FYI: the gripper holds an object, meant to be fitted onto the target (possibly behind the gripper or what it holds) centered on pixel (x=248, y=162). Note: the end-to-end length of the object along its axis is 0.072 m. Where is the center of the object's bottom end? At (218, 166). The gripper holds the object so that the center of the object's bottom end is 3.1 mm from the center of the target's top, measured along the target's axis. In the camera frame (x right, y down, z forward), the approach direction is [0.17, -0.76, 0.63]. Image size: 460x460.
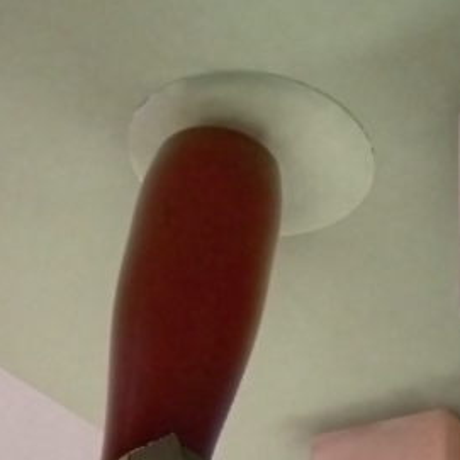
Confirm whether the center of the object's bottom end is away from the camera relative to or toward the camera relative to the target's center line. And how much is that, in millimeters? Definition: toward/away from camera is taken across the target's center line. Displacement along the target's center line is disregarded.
1.8 mm toward
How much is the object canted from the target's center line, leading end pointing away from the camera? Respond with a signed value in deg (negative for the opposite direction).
1.5
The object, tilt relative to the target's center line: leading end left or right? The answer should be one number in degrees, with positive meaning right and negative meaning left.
1.0
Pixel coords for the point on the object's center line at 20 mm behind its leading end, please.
(192, 288)
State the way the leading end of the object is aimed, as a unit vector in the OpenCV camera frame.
[0.18, -0.74, 0.65]
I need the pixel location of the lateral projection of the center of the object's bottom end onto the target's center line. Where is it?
(245, 180)
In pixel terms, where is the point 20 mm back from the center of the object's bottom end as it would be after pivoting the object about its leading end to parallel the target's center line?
(194, 291)
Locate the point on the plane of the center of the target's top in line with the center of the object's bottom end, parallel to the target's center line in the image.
(222, 149)
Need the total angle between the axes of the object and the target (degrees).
1.8
